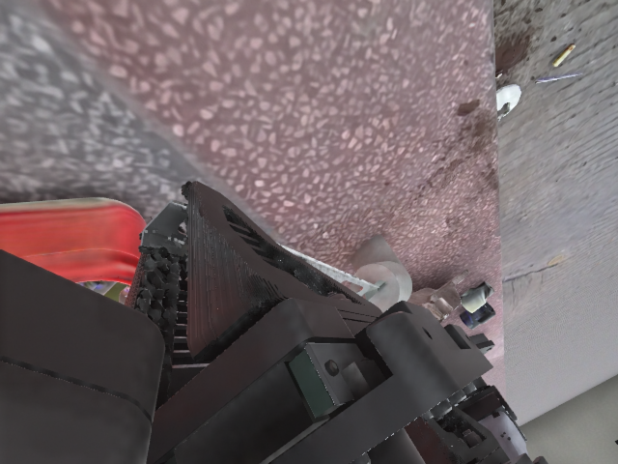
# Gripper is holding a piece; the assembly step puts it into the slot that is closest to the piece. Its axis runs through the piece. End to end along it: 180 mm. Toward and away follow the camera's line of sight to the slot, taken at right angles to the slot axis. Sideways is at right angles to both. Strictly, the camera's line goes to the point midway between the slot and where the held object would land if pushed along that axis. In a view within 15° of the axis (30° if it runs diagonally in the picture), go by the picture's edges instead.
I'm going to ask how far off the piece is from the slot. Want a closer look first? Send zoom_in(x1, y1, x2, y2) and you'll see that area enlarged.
zoom_in(320, 250, 420, 350)
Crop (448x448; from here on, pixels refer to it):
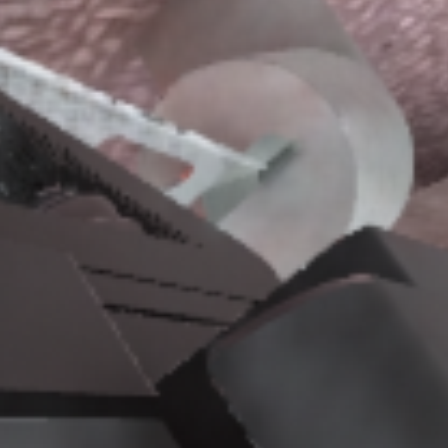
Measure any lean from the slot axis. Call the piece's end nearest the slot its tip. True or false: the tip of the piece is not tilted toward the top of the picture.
True
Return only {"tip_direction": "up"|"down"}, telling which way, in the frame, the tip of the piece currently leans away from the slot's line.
{"tip_direction": "down"}
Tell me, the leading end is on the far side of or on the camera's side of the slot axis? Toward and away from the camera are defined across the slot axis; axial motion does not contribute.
far side
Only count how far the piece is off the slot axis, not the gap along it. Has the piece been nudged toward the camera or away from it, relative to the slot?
Away from it
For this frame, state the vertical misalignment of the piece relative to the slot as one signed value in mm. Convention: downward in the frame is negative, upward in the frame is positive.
-1.7 mm
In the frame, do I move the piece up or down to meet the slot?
up
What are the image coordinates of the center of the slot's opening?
(243, 175)
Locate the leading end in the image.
(210, 197)
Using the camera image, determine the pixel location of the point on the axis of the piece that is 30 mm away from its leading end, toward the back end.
(134, 169)
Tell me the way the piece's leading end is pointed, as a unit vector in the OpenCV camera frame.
[0.52, 0.28, 0.81]
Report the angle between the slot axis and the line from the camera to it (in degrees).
21°
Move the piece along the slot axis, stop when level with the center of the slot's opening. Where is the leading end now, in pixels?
(225, 192)
